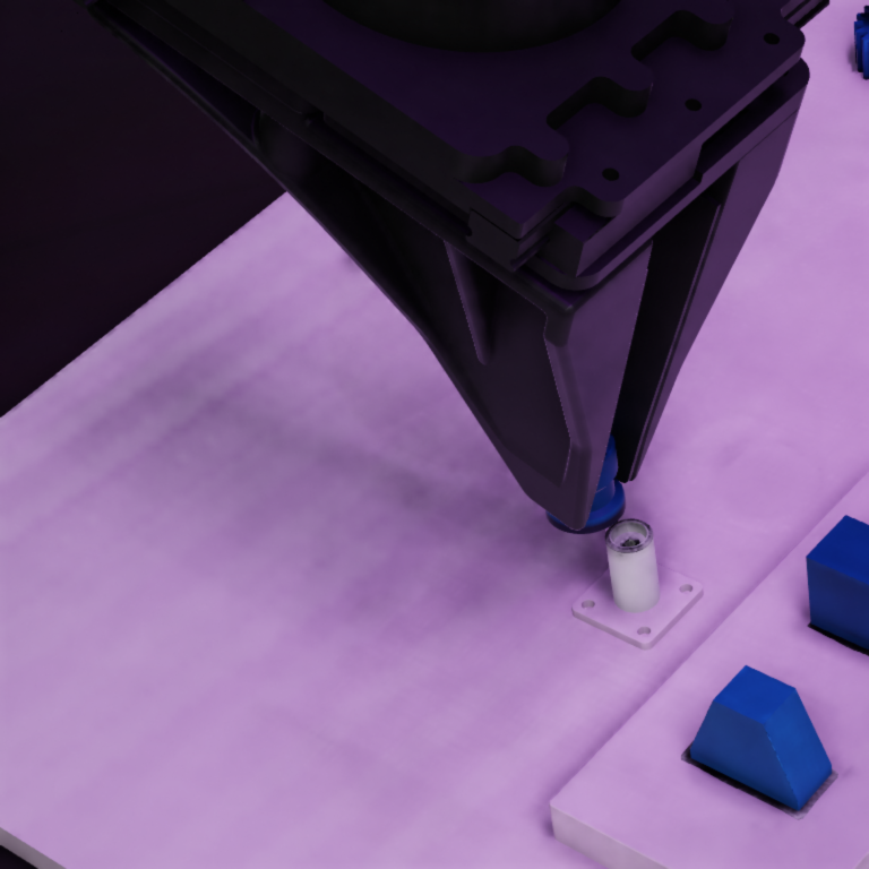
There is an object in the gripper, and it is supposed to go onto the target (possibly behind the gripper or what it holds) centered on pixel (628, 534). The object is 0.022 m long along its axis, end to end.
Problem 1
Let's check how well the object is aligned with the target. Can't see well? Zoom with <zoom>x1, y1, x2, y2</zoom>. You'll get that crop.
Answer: <zoom>450, 420, 660, 630</zoom>
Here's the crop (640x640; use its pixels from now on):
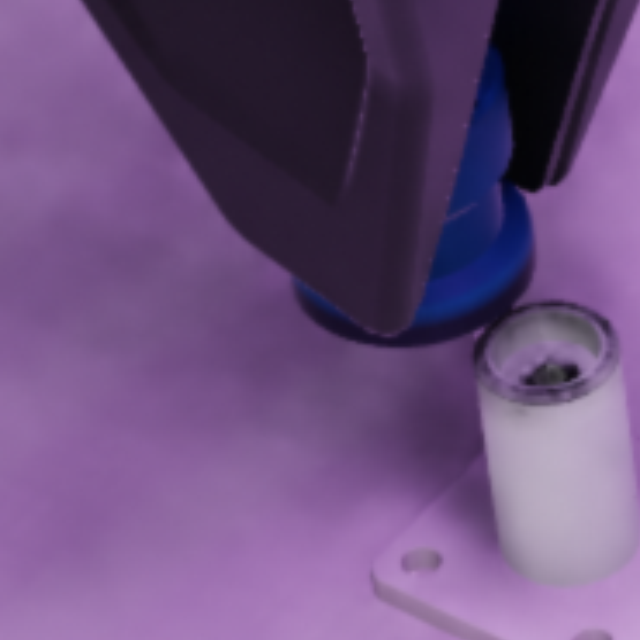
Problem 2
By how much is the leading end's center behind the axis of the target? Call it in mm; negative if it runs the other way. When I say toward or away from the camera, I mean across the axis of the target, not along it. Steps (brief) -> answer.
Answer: Leading end at x=413, y=270, target at x=545, y=347
Gap along the axis ≈ 2.2 mm
Pushed straight on, it lands at x=418, y=298
Its miss has a component of 65.4 px away from the viewer
Scale that way ≈ 11.93 px/mm
Offset = 65.4 / 11.93 = 5.5 mm
=> 5.5
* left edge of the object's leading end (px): x=290, y=287
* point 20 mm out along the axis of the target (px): x=511, y=87
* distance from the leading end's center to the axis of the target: 8.8 mm
